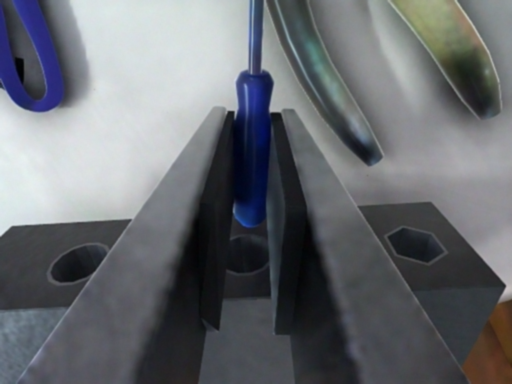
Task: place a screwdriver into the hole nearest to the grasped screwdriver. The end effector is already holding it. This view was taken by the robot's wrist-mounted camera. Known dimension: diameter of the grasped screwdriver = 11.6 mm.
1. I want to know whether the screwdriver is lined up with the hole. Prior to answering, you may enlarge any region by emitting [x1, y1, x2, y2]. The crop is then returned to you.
[100, 70, 360, 330]
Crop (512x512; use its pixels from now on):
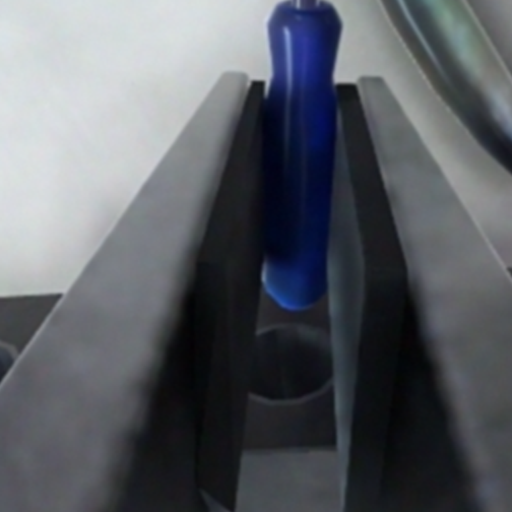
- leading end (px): [296, 293]
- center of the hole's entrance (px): [286, 360]
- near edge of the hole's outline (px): [289, 400]
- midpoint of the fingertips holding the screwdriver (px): [300, 170]
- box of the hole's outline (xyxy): [234, 327, 338, 399]
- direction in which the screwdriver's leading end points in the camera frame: [-0.03, 0.76, 0.65]
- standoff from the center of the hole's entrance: 4 mm
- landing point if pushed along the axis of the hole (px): [298, 311]
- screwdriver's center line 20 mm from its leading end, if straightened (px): [287, 192]

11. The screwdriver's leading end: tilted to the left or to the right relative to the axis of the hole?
left

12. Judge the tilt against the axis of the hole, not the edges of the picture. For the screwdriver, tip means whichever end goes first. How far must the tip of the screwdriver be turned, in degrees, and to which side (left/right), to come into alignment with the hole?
5 degrees, right

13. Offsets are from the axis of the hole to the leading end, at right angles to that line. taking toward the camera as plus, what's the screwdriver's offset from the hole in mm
-12 mm

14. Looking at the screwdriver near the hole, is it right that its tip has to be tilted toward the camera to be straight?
Yes

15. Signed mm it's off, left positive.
-3 mm
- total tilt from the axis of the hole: 10°
